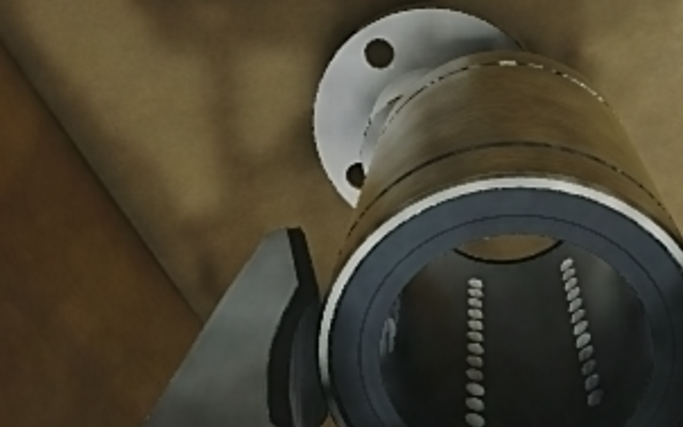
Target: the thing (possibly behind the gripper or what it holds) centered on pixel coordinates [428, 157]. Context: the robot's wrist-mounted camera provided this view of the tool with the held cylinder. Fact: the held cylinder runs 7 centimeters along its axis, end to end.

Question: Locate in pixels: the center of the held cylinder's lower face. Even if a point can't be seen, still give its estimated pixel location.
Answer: (502, 178)
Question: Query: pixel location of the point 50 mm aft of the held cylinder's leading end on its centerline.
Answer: (511, 292)
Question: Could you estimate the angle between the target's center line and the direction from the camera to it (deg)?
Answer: 19.2 degrees
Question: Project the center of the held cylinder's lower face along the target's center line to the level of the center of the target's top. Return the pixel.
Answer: (501, 161)
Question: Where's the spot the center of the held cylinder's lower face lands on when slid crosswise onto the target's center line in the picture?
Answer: (426, 173)
